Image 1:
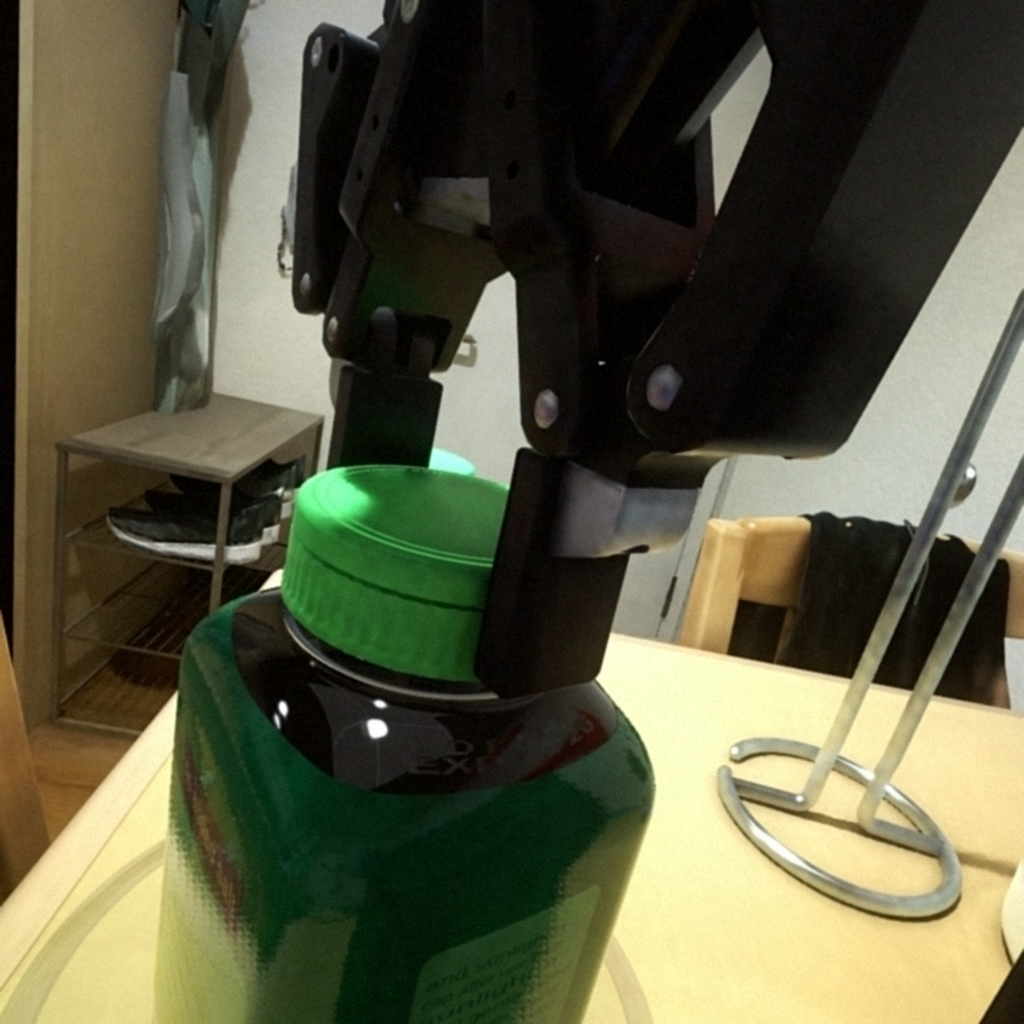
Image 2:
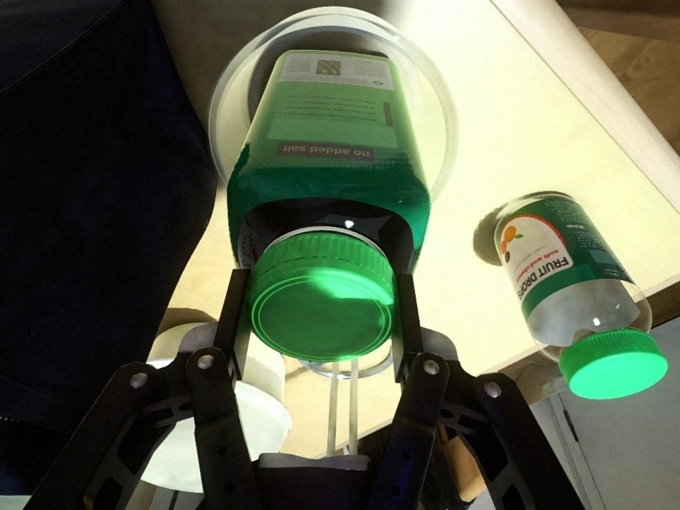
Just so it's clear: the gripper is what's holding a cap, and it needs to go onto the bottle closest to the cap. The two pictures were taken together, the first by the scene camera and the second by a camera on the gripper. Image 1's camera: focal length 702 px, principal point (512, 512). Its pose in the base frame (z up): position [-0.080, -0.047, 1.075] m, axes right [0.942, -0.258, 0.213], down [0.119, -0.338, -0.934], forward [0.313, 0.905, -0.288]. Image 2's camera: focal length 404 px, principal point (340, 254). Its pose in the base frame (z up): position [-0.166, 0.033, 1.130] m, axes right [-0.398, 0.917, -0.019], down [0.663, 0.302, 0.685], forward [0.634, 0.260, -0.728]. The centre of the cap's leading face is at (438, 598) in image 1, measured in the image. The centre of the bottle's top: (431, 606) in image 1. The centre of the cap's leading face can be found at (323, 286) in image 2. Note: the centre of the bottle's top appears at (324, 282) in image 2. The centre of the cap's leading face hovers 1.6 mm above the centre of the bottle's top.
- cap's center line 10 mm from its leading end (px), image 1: (447, 551)
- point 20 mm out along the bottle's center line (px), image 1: (451, 510)
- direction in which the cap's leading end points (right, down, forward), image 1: [-0.21, 0.93, 0.29]
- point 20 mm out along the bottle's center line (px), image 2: (321, 320)
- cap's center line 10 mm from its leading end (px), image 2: (322, 305)
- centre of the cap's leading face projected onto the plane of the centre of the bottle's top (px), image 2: (324, 283)
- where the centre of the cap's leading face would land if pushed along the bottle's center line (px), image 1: (436, 606)
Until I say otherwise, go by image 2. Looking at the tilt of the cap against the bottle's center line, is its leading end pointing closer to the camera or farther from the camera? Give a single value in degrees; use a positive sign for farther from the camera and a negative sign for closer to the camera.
0
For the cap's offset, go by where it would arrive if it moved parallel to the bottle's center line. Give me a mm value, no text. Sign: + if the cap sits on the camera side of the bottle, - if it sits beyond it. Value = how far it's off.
-1
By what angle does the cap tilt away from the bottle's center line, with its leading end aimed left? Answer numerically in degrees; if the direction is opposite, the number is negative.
0
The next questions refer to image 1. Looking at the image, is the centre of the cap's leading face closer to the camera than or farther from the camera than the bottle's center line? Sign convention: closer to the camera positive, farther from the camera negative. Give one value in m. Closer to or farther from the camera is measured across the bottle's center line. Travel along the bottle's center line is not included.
-0.001
